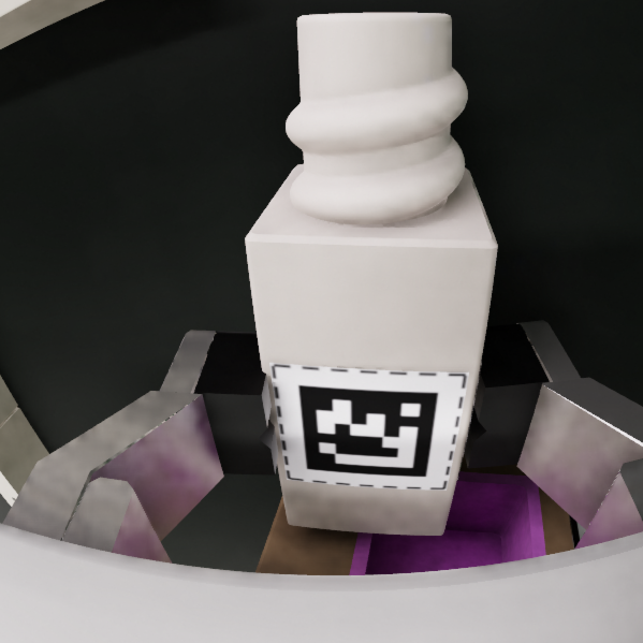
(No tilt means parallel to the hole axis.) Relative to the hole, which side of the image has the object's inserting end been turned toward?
Right
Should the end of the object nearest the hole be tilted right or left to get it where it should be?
left
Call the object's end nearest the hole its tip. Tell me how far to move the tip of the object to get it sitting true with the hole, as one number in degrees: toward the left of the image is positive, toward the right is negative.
4°
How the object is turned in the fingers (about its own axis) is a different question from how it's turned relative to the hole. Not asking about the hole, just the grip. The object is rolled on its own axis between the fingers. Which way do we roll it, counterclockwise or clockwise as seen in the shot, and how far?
Counterclockwise, 7°
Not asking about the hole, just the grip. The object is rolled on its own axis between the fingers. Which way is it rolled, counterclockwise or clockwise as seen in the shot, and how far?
Clockwise, 7°
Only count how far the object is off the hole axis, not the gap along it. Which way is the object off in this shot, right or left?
It's off to the left.
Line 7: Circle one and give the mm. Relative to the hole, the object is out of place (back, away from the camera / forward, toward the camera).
Back, away from the camera, 9 mm
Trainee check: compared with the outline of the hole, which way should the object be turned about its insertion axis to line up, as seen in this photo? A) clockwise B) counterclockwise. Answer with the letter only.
A
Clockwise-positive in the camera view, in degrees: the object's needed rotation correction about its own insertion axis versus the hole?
3°
